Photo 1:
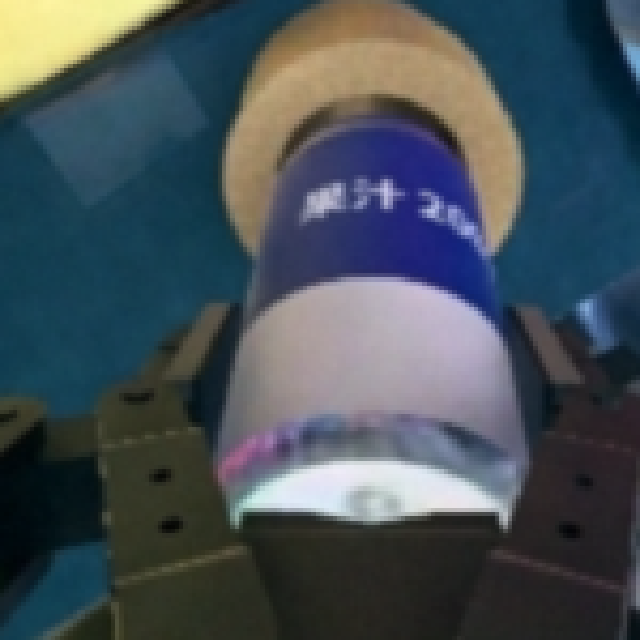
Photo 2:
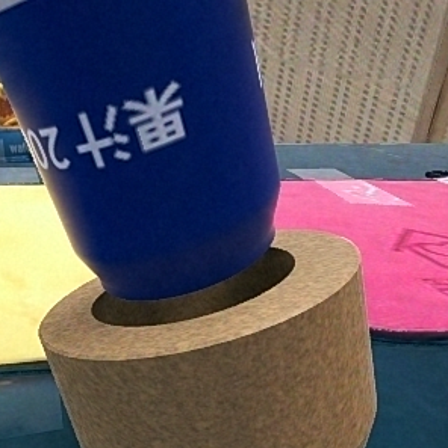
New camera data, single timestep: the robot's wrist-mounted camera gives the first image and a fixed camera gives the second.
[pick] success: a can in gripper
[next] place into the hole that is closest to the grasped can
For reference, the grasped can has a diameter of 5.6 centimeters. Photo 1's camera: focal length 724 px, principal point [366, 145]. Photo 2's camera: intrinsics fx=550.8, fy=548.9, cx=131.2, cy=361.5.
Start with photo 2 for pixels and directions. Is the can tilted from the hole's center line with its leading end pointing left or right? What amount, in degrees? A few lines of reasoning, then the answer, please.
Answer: Leading end at [184, 251]
50 mm back along its center line: [124, 54]
If it were straight, that would be at [135, 50]
The difference has a component of 11.7 px left
At about 4.37 px/mm, that's 11.7 / 4.37 = 2.7 mm
Its back end leans asin(2.7 / 50) = 3° that way, so its leading end points right
Final answer: right, 3°
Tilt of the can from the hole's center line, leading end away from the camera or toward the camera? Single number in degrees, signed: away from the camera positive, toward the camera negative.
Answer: 9
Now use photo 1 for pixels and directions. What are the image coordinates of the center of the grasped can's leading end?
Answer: [373, 190]
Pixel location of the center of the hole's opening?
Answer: [372, 186]
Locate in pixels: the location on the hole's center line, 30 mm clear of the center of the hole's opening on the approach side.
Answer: [374, 237]
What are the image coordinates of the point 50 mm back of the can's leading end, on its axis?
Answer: [372, 322]
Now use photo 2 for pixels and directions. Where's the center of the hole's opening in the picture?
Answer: [189, 281]
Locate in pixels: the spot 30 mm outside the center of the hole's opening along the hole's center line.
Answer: [162, 171]
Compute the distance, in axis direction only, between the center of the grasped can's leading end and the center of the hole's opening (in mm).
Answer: 8.0 mm
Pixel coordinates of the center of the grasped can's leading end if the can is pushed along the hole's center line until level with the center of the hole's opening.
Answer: [191, 278]
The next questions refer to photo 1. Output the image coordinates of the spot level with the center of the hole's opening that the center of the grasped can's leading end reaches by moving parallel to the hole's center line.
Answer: [373, 178]
